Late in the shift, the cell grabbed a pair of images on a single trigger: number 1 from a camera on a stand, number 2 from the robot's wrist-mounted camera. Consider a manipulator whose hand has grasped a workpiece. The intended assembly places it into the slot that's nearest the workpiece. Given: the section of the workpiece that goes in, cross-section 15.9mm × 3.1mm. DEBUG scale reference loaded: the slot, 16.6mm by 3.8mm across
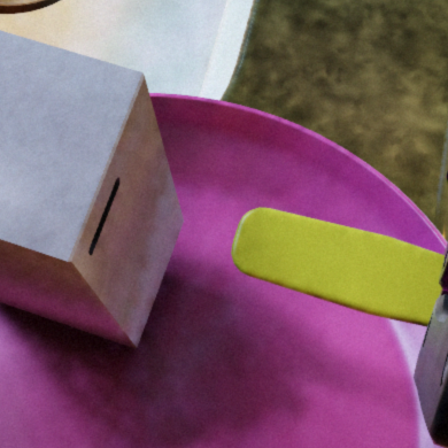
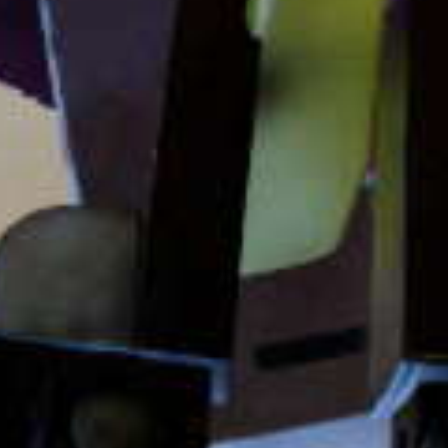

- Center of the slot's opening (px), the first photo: (104, 216)
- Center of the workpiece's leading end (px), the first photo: (235, 234)
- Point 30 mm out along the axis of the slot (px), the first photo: (248, 262)
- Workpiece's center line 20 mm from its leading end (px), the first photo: (331, 262)
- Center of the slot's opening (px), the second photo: (315, 348)
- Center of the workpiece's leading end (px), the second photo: (277, 259)
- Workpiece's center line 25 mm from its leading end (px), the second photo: (291, 183)
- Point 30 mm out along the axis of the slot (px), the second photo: (342, 277)
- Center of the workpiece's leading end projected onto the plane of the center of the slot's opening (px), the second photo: (263, 320)
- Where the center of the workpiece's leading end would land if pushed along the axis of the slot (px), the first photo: (118, 197)
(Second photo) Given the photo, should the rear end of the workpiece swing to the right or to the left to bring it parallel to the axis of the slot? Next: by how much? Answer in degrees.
1° right
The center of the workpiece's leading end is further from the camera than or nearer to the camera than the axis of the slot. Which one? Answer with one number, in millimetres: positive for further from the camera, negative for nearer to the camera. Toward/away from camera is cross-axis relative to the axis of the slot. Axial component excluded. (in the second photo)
1.7
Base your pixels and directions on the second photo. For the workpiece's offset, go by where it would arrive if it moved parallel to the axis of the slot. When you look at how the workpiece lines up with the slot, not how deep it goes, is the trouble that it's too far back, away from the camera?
Yes
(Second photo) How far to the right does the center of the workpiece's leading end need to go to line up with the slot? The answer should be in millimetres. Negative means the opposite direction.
7.8
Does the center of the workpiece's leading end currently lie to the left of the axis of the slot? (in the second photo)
Yes
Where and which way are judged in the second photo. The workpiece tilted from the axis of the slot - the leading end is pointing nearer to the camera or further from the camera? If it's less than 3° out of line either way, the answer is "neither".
neither
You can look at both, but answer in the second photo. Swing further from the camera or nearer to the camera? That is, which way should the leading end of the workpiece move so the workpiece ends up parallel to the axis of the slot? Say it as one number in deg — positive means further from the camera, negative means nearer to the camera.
-1
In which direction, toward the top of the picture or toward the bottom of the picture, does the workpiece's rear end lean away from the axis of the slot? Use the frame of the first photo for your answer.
Up
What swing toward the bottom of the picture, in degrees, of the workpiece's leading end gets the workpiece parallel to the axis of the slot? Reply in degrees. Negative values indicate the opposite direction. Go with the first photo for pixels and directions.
-2
